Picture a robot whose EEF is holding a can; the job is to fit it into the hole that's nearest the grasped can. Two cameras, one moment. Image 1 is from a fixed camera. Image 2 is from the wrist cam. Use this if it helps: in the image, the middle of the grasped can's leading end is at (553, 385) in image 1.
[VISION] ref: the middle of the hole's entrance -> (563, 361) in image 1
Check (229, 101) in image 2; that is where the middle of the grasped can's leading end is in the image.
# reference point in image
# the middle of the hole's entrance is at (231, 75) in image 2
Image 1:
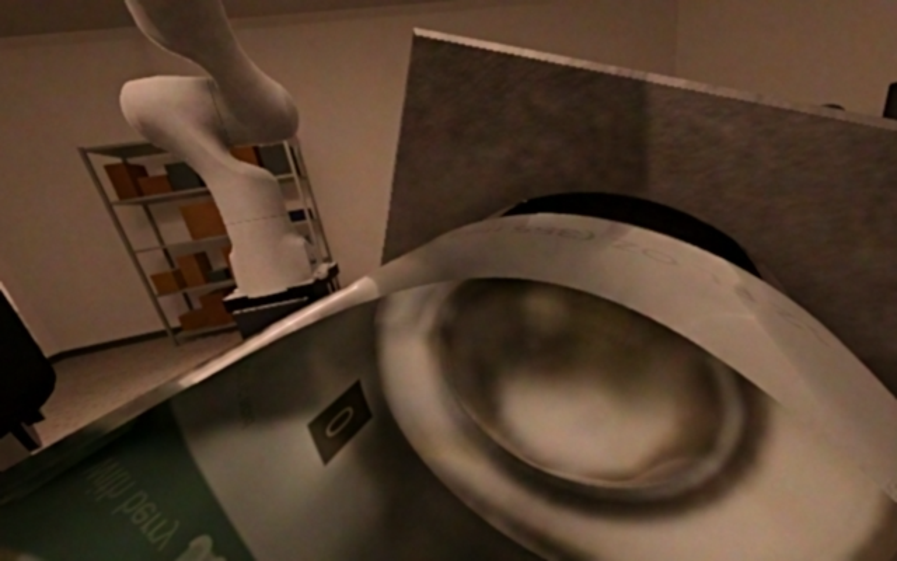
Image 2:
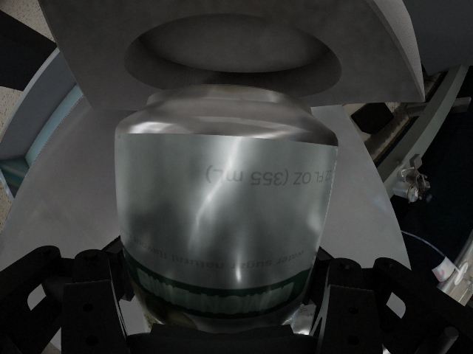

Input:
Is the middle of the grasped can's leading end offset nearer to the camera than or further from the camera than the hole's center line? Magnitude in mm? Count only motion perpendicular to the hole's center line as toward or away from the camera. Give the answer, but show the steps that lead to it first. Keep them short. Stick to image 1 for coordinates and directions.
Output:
Image 1: leading end at (553, 385), hole at (563, 361)
Image 2: leading end at (229, 101), hole at (231, 75)
Let g be the gap along the axis, d the offset away from image 1's camera, and s the offset to the right in image 1
s ≈ -0.4 mm
In image 1 it looks 4.7 mm out along the axis: 0.58 g + 0.82 d = 4.7
In image 2 it looks 8.2 mm out along the axis: 0.94 g + 0.32 d + 0.12 s = 8.2
Solving: g = 9.0 mm, d = -0.6 mm
Answer: 0.6 mm nearer
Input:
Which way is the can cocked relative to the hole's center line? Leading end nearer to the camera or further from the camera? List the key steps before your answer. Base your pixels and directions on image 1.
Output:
If it were straight, the can would be seen about 40° from end-on
It's seen about 43° from end-on
Its tail end leans 43 - 40 = 3° further from the camera, so its leading end points nearer to the camera
Answer: nearer
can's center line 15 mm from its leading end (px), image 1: (528, 454)
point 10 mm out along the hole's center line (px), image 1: (553, 392)
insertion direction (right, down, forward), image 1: [0.51, -0.32, 0.79]
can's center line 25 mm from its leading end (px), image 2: (223, 179)
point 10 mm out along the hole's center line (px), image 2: (229, 105)
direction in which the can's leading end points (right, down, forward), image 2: [0.07, -0.98, -0.19]
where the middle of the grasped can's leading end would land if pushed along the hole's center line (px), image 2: (231, 75)
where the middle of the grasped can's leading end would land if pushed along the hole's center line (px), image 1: (562, 359)
